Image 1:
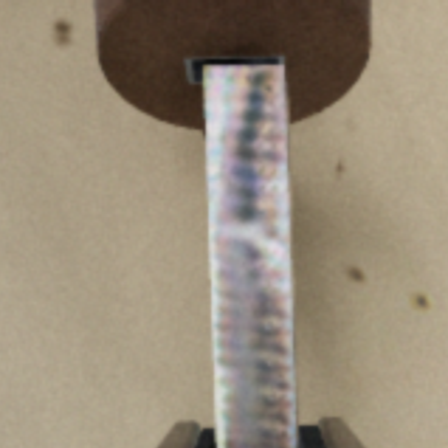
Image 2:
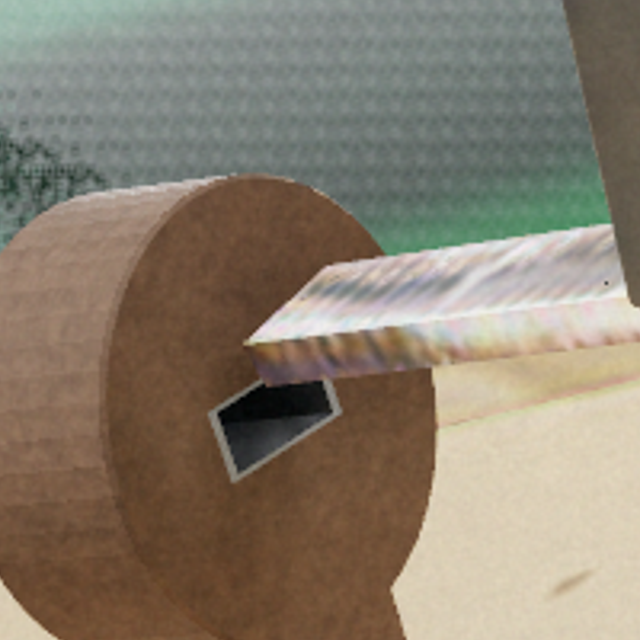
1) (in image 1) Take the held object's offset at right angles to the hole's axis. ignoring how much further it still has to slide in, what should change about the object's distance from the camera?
make it farther

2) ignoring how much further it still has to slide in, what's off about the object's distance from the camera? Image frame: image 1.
it's too close

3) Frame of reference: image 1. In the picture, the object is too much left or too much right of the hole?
Too much right

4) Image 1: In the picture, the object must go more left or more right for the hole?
More left

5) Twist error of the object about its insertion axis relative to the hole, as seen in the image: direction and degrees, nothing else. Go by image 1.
counterclockwise 12°

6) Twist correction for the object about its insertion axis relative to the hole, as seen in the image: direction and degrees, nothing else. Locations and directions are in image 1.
clockwise 12°
